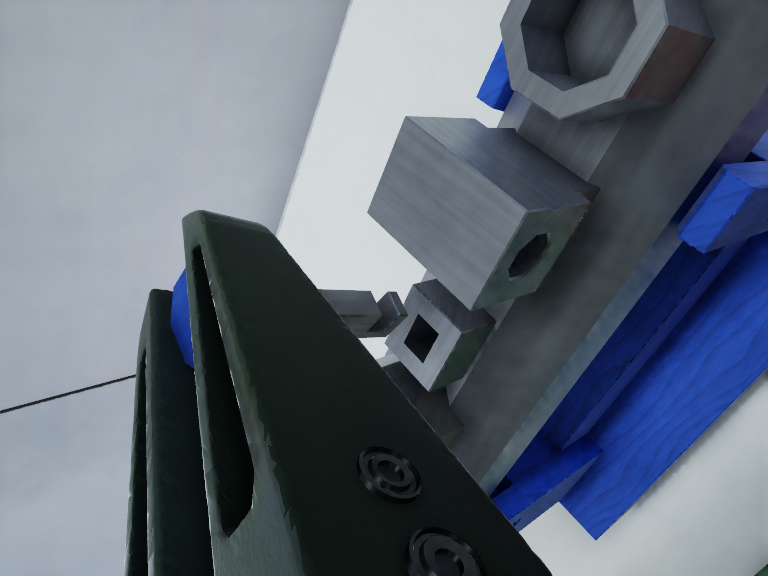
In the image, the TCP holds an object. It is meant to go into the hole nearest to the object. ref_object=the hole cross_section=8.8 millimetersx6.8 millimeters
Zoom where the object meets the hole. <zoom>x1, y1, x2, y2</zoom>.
<zoom>300, 220, 470, 390</zoom>
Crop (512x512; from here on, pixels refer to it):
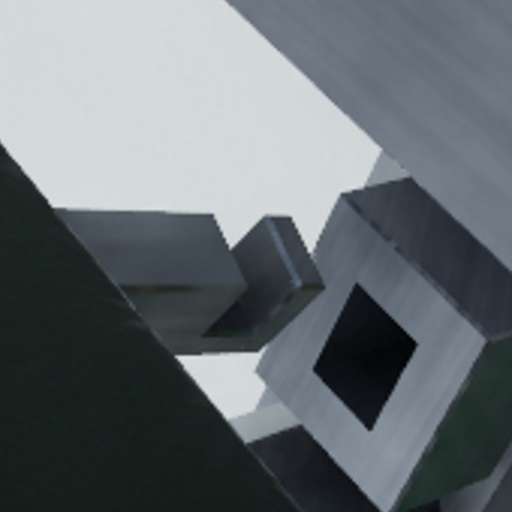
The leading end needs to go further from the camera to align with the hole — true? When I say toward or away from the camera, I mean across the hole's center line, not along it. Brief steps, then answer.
Leading end at [276, 284], hole at [363, 357]
Gap along the axis ≈ 9.4 mm
Pushed straight in, it lands at [371, 258]
Its miss has a component of 36.3 px nearer to the camera
Scale that way ≈ 10.14 px/mm
Offset = 36.3 / 10.14 = 3.6 mm
Final answer: Yes
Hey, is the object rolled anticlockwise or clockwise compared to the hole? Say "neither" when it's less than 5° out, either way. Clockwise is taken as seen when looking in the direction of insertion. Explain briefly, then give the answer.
Across its leading end, its midline runs from [258, 247] to [294, 322]
Matched to the hole, that would run from [253, 254] to [300, 314]
So it's rolled about 15° clockwise
Final answer: Clockwise
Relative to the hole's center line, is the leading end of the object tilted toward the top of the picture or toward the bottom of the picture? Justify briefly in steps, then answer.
Leading end at [276, 284]
10 mm back along its center line: [160, 284]
If it were straight, that would be at [163, 315]
The difference has a component of 30.1 px toward the top of the picture
At about 15.95 px/mm, that's 30.1 / 15.95 = 1.9 mm
Its tail end leans asin(1.9 / 10) = 11° that way, so its leading end points toward the bottom of the picture
Final answer: Down
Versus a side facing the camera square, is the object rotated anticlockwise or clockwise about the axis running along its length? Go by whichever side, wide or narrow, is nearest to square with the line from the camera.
Anticlockwise
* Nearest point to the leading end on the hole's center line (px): [269, 388]
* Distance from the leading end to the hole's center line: 7.4 mm
